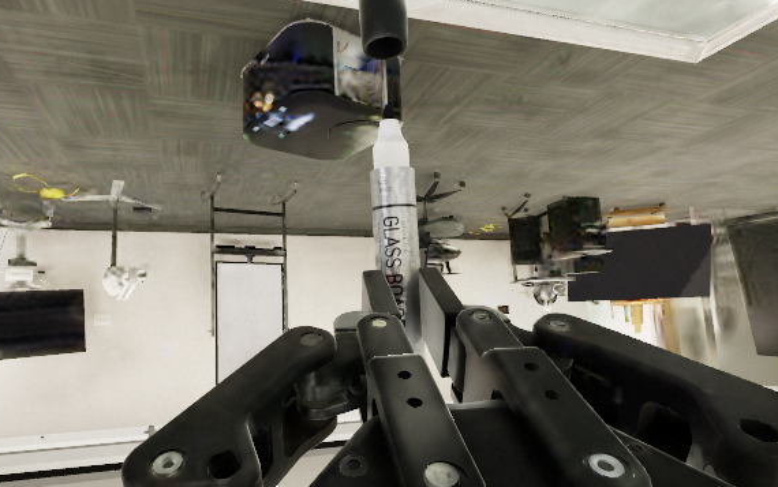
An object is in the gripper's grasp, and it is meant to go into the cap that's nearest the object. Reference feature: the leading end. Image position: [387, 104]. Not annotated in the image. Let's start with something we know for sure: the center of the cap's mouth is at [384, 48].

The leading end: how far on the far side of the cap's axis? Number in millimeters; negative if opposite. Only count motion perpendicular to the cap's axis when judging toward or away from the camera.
1.7

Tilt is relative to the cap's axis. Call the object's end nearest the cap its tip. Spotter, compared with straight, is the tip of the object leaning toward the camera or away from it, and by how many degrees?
Toward the camera, 6°

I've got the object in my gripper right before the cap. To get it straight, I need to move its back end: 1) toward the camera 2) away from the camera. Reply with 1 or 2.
1

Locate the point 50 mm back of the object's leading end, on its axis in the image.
[396, 243]

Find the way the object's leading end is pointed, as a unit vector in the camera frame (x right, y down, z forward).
[-0.06, -1.00, 0.03]

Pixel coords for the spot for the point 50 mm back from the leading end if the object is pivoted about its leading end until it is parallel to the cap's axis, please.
[395, 241]

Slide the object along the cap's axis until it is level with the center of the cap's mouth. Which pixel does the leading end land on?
[384, 50]

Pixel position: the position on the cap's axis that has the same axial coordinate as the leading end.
[387, 101]
